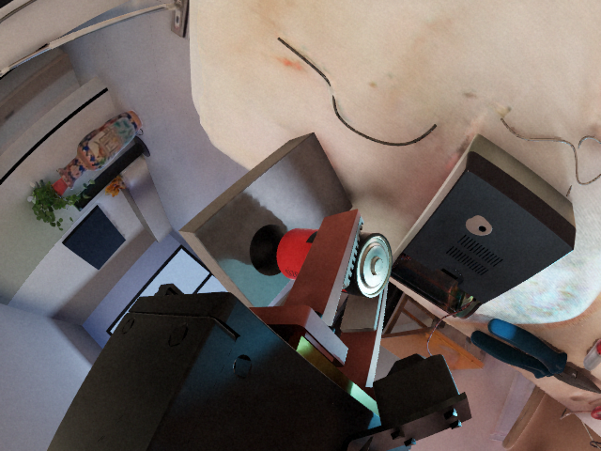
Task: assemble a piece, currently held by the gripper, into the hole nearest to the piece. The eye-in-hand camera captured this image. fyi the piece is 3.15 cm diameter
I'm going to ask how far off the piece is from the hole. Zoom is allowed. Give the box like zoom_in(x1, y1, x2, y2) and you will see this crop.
zoom_in(170, 110, 390, 330)
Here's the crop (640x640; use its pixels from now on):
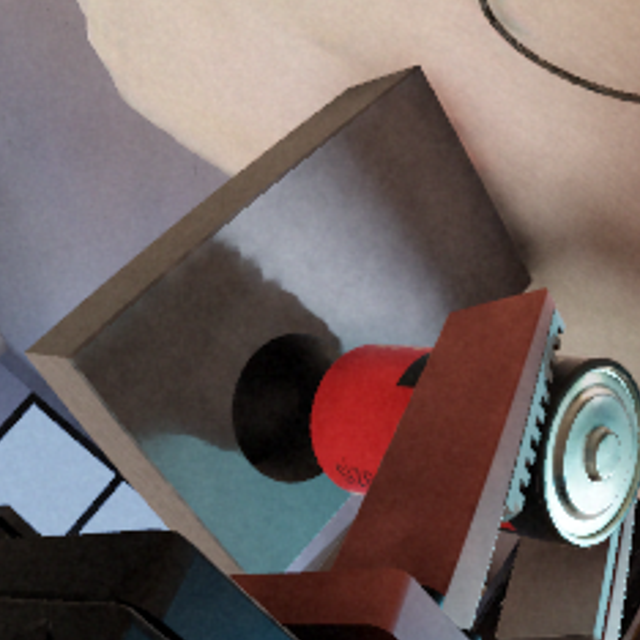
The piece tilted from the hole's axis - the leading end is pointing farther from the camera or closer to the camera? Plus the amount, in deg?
Closer, 1.3 deg
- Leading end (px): [369, 419]
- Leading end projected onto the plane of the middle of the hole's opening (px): [331, 413]
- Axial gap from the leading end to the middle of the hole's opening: 13 mm
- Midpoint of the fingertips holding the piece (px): [549, 396]
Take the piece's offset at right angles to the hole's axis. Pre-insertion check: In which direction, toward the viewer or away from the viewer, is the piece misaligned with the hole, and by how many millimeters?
Away from the viewer, 9 mm
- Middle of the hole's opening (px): [297, 408]
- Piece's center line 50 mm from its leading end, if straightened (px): [559, 445]
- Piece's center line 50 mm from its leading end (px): [563, 449]
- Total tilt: 1.4 deg
